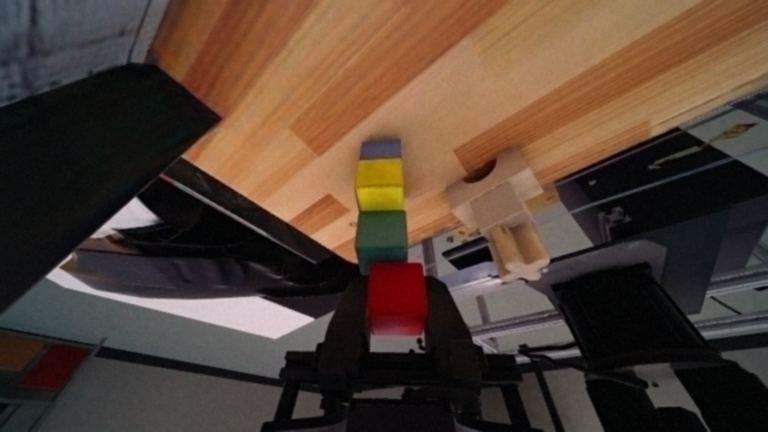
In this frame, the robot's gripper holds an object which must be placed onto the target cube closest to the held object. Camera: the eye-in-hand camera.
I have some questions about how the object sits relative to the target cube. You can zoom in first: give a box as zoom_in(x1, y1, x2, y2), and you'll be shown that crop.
zoom_in(310, 230, 450, 370)
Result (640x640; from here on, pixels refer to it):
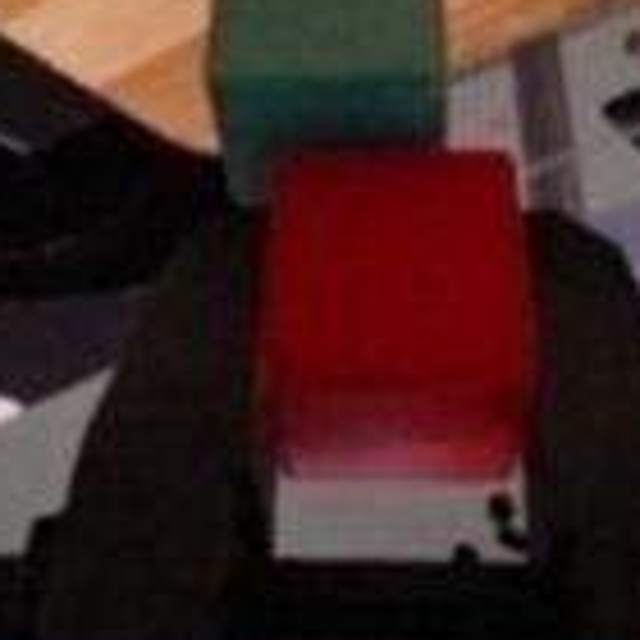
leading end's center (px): (394, 210)
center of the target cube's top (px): (331, 149)
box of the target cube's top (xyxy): [201, 78, 448, 209]
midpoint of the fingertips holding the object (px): (395, 261)
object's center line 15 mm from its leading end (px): (396, 319)
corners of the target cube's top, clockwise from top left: (201, 82), (448, 78), (444, 207), (232, 209)
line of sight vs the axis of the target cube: 57 degrees
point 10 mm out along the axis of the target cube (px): (329, 220)
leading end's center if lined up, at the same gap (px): (331, 167)
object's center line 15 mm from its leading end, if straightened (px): (397, 320)
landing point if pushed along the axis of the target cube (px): (394, 192)
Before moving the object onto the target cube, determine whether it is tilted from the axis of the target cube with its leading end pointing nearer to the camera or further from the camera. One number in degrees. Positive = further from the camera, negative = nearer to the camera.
+1
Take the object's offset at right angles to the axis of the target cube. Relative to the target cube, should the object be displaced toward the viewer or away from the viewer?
Toward the viewer
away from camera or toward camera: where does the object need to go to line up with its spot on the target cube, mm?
toward camera, 10 mm
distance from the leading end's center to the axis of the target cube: 13 mm
